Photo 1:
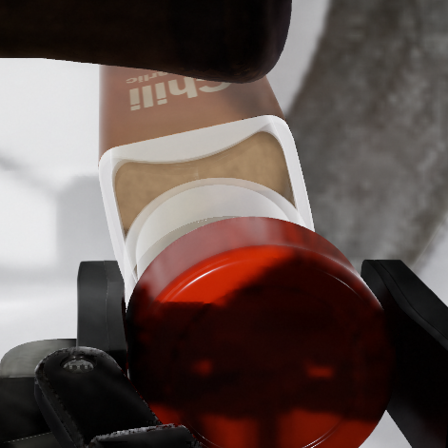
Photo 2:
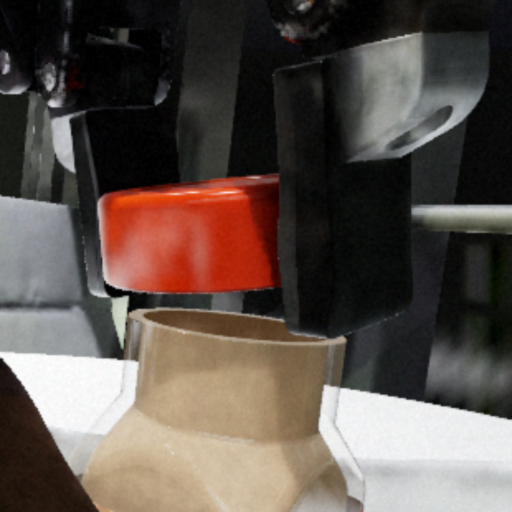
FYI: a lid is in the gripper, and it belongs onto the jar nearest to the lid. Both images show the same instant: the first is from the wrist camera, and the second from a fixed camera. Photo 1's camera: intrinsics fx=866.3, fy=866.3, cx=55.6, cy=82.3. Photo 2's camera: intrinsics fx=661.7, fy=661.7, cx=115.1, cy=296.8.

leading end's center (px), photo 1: [246, 330]
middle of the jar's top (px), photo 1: [225, 301]
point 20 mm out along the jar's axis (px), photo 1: [240, 374]
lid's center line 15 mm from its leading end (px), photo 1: [264, 374]
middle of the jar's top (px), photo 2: [234, 323]
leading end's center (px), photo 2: [227, 268]
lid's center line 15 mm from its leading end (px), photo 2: [221, 183]
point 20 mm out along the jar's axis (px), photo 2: [246, 210]
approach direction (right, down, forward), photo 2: [-0.09, 0.99, 0.11]
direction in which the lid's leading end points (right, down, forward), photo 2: [0.10, 0.98, 0.19]
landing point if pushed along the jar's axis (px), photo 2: [221, 321]
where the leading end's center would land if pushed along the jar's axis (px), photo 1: [238, 298]

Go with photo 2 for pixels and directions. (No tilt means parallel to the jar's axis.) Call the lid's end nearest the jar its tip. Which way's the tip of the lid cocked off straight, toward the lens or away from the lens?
Away

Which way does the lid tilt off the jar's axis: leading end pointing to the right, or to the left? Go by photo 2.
right

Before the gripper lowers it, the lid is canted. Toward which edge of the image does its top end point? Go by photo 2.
Left

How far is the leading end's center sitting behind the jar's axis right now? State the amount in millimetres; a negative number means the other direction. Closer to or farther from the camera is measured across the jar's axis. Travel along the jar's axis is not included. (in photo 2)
1

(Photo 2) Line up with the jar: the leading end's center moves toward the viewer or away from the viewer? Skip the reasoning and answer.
toward

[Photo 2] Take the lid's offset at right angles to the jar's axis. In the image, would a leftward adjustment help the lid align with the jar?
No

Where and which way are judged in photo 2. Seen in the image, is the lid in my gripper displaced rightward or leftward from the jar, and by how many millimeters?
Leftward, 2 mm
